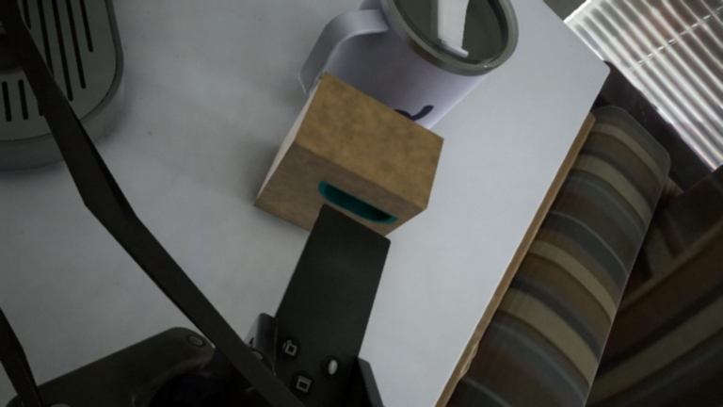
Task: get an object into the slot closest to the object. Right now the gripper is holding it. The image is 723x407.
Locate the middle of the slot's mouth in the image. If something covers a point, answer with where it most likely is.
(354, 205)
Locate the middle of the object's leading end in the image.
(352, 227)
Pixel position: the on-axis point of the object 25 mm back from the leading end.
(337, 269)
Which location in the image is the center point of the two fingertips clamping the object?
(304, 357)
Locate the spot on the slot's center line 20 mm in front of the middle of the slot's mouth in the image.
(343, 238)
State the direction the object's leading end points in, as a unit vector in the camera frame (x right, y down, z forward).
[0.27, -0.73, 0.63]
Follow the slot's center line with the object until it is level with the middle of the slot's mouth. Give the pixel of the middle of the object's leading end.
(362, 197)
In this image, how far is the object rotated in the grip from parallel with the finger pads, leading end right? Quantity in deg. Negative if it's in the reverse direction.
1
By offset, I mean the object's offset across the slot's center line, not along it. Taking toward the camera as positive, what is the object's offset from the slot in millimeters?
11.0 mm
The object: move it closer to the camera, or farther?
Farther
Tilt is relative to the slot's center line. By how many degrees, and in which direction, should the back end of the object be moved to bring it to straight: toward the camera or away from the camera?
9°, away from the camera
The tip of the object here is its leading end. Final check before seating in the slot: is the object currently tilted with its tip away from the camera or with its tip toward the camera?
It is tilted with its tip 9° away from the camera.
